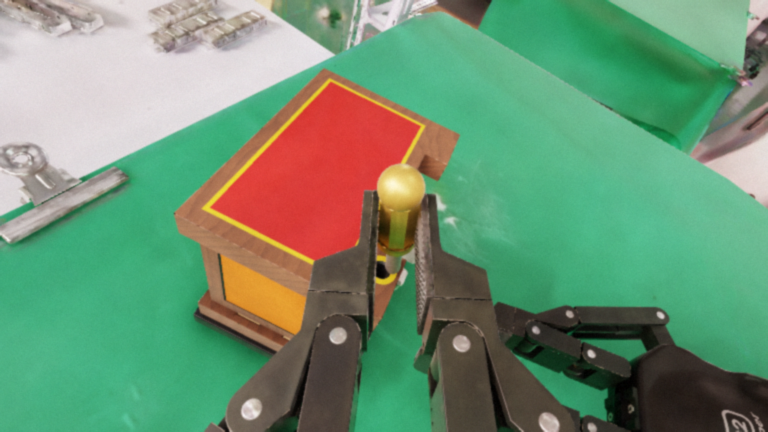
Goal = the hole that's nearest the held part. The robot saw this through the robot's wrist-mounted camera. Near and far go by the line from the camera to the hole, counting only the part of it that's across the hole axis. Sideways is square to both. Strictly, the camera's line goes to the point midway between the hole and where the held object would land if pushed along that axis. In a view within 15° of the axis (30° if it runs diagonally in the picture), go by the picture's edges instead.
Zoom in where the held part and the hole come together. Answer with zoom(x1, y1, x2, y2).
zoom(340, 200, 440, 300)
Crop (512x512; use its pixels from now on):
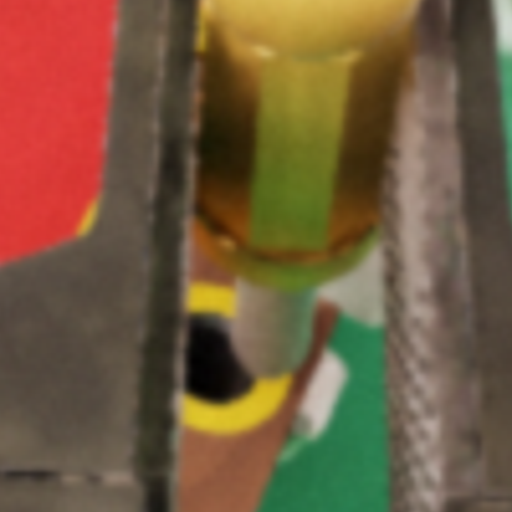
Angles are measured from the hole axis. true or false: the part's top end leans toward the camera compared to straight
true
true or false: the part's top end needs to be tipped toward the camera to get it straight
false
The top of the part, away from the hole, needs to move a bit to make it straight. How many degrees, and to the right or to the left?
11° to the right
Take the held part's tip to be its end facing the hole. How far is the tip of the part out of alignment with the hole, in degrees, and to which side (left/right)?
11 degrees, right
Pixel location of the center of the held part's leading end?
[268, 358]
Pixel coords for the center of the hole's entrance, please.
[211, 356]
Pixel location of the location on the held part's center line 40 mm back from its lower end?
[299, 69]
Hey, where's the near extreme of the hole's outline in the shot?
[190, 391]
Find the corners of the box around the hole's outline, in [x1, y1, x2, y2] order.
[167, 316, 255, 398]
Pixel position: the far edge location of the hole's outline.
[231, 323]
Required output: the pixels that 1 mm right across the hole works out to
12.7
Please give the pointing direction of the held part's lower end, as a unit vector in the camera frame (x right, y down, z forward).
[-0.03, 0.56, 0.83]
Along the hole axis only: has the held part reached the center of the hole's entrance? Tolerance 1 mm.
Yes
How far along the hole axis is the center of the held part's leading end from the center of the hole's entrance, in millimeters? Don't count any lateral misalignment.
1 mm
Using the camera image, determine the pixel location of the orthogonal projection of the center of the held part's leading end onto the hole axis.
[214, 350]
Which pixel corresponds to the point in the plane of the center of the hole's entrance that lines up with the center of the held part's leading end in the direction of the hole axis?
[265, 364]
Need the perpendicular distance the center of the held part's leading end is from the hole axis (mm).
4 mm
